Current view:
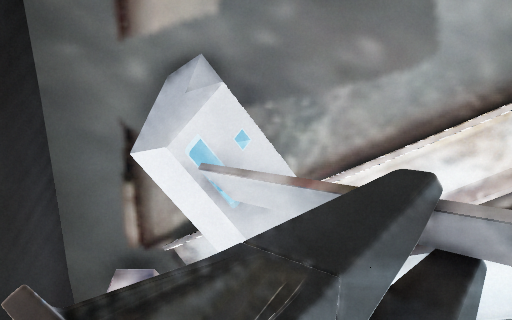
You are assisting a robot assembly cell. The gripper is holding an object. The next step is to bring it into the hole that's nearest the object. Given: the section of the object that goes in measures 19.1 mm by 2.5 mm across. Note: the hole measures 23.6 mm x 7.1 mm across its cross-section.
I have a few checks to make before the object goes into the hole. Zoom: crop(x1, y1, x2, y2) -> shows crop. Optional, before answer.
crop(110, 90, 340, 320)
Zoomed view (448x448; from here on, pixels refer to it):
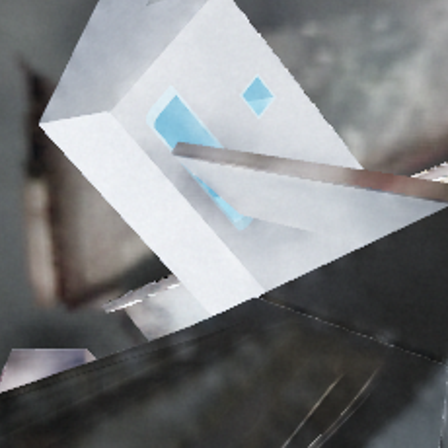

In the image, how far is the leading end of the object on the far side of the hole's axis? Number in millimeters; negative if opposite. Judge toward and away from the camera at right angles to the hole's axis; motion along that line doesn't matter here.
-1.1

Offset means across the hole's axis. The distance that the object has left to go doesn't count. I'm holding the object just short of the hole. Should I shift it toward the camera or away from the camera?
I should shift it away from the camera.

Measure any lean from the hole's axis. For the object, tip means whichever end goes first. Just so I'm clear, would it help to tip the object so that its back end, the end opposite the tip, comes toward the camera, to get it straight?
No

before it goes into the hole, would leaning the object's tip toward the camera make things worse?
no

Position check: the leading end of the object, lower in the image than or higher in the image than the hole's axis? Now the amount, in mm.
lower, 3.1 mm

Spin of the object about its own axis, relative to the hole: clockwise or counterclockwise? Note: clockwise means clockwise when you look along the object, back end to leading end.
counterclockwise

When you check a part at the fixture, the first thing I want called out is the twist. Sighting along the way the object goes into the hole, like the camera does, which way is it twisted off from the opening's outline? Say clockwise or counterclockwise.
counterclockwise

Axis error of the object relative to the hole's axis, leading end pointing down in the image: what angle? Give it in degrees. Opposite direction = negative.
-9

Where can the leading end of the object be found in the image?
(207, 179)

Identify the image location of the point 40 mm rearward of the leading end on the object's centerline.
(363, 211)

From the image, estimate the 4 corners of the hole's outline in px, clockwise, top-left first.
(175, 94), (259, 194), (237, 224), (151, 123)

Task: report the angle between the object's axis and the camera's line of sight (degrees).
33°

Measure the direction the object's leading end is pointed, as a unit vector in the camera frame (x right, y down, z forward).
[-0.59, -0.08, 0.80]

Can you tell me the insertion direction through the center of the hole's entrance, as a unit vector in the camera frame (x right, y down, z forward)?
[-0.63, 0.08, 0.77]

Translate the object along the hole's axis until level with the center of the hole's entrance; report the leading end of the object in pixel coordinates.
(203, 179)
